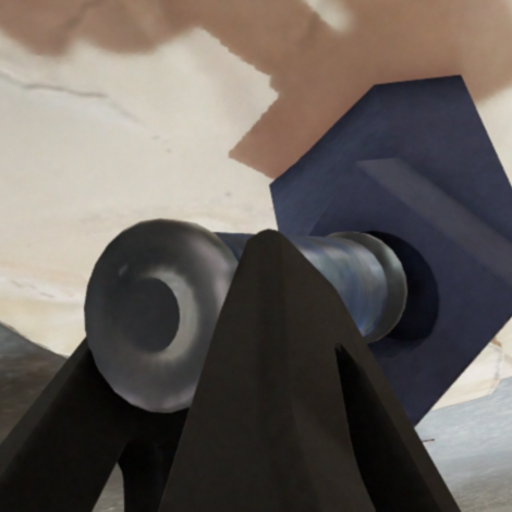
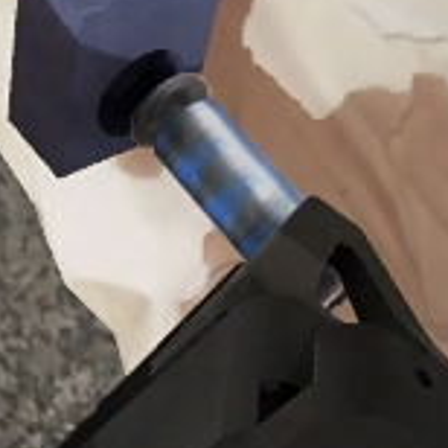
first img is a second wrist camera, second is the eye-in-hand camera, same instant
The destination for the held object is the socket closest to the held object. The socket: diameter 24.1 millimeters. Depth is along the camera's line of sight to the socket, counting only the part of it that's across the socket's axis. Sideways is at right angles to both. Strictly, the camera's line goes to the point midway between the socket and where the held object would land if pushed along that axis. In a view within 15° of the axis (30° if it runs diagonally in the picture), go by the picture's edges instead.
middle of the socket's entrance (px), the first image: (375, 294)
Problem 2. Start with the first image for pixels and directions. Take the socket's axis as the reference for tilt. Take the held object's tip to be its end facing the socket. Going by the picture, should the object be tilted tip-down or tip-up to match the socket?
tip-up
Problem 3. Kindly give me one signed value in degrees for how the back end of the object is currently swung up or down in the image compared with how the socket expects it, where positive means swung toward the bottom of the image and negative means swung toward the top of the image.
-6°
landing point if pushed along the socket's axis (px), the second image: (151, 91)
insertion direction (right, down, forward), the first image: [0.54, -0.09, 0.84]
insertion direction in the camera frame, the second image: [-0.67, -0.64, 0.38]
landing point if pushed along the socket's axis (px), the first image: (365, 282)
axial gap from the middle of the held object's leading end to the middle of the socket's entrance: 4.8 mm
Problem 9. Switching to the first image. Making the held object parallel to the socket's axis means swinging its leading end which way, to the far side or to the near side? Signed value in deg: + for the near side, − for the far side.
7
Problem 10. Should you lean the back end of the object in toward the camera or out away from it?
away
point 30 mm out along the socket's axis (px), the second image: (226, 178)
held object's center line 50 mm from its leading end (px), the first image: (195, 308)
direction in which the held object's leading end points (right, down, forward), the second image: [-0.66, -0.72, 0.23]
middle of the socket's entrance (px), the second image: (141, 93)
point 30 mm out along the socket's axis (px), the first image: (296, 336)
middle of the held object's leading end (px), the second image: (164, 104)
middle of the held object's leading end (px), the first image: (354, 287)
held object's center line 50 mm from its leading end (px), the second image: (310, 270)
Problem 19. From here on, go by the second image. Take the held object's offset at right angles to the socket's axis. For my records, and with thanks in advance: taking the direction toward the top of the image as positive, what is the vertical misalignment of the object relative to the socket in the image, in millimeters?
+2.0 mm
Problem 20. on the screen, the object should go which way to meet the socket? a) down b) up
a
